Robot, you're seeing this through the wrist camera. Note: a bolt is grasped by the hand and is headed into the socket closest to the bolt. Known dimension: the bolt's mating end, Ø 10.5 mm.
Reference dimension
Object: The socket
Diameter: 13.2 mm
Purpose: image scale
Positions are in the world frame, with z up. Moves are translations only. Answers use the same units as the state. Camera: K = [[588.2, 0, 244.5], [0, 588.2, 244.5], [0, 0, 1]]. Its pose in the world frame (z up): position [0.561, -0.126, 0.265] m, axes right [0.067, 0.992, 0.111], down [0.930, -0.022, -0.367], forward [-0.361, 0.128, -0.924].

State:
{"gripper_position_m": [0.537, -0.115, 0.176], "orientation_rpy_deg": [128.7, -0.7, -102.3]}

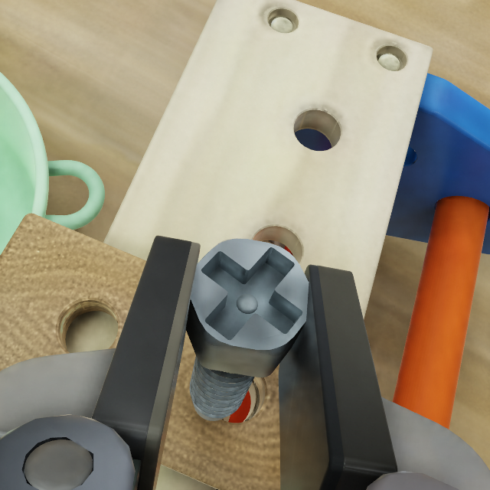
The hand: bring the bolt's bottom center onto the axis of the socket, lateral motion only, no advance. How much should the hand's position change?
[-0.002, 0.006, 0.000]
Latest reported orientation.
[128.7, -0.7, -102.3]
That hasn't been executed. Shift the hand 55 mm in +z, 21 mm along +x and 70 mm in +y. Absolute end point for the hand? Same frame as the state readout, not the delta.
[0.558, -0.045, 0.231]
